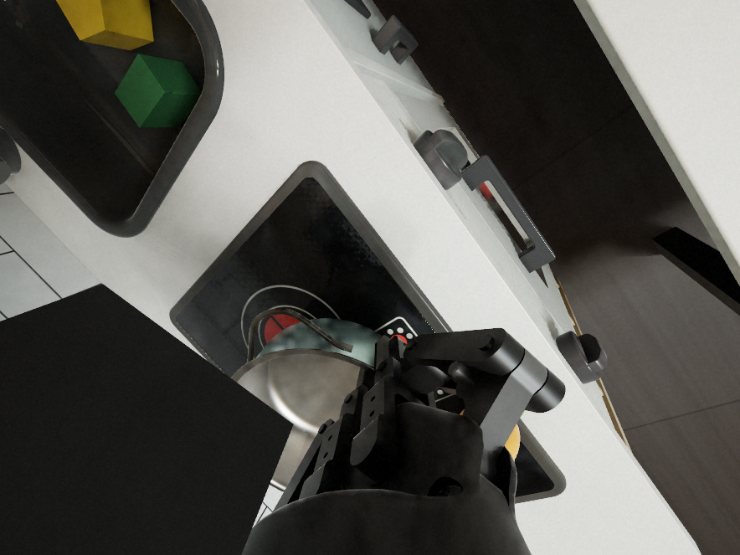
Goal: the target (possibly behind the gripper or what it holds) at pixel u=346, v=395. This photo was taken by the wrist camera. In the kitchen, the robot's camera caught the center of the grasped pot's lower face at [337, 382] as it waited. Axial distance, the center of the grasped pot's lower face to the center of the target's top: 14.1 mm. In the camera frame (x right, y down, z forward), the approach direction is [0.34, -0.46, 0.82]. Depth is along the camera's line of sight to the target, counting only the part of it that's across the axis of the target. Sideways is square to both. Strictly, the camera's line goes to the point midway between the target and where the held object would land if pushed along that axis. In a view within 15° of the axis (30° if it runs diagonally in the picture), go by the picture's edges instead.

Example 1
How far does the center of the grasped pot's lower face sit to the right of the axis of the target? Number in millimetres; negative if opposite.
-10.6
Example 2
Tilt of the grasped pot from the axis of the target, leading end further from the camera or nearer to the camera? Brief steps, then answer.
Leading end at [337, 382]
30 mm back along its center line: [327, 412]
If it were straight, that would be at [319, 411]
The difference has a component of 2.6 px nearer to the camera
At about 1.08 px/mm, that's 2.6 / 1.08 = 2.4 mm
Its tail end leans asin(2.4 / 30) = 5° that way, so its leading end points further from the camera
Answer: Further
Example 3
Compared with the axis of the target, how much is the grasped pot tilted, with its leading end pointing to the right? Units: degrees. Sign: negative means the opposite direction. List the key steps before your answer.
Leading end at [337, 382]
30 mm back along its center line: [327, 412]
If it were straight, that would be at [319, 411]
The difference has a component of 7.4 px to the right
At about 1.61 px/mm, that's 7.4 / 1.61 = 4.6 mm
Its tail end leans asin(4.6 / 30) = 9° that way, so its leading end points to the left
Answer: -9
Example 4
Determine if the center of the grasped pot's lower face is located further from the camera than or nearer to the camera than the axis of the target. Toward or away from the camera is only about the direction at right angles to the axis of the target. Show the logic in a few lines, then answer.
Leading end at [337, 382], target at [346, 395]
Gap along the axis ≈ 14.1 mm
Pushed straight on, it lands at [344, 370]
Its miss has a component of 20.3 px nearer to the camera
Scale that way ≈ 0.98 px/mm
Offset = 20.3 / 0.98 = 20.7 mm
Answer: Nearer
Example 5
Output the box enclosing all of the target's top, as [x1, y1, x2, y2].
[172, 171, 558, 526]
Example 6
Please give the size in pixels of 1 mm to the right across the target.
1.3
